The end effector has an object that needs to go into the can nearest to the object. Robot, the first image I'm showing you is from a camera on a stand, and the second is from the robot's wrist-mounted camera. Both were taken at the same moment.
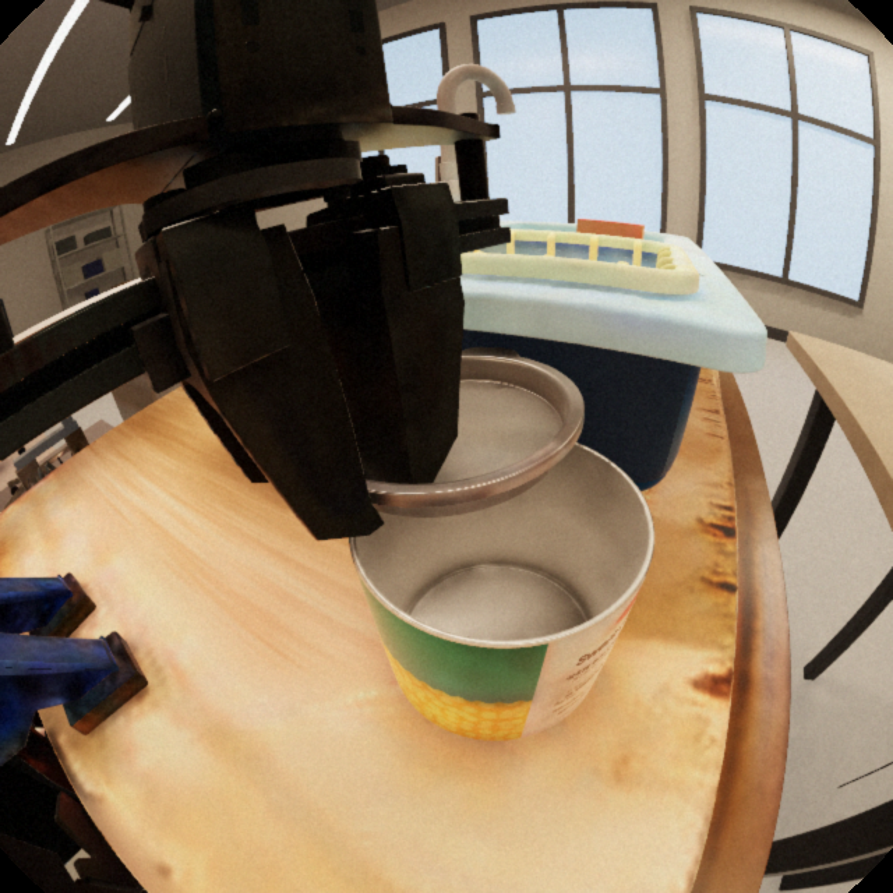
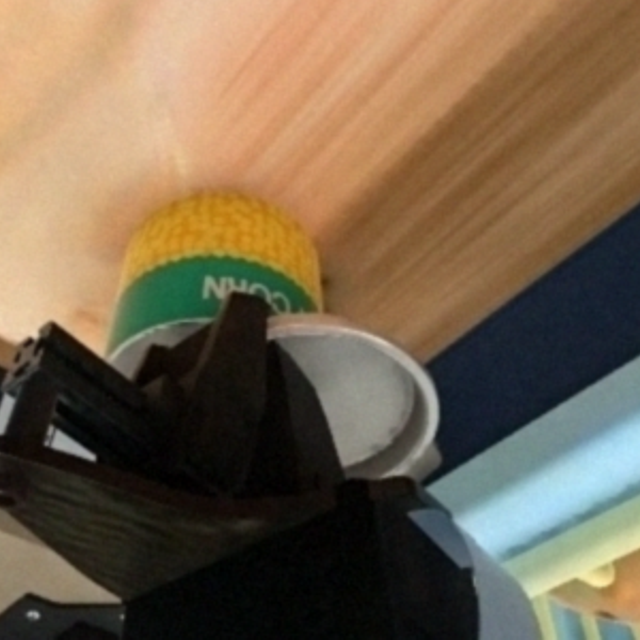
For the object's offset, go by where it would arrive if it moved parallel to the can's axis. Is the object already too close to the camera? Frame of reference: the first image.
No
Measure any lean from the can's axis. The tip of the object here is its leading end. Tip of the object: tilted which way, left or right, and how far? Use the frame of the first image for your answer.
4° to the right
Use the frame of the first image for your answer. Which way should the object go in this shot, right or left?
It should go right.
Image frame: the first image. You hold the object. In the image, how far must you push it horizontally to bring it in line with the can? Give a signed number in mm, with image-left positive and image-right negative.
-11.4 mm
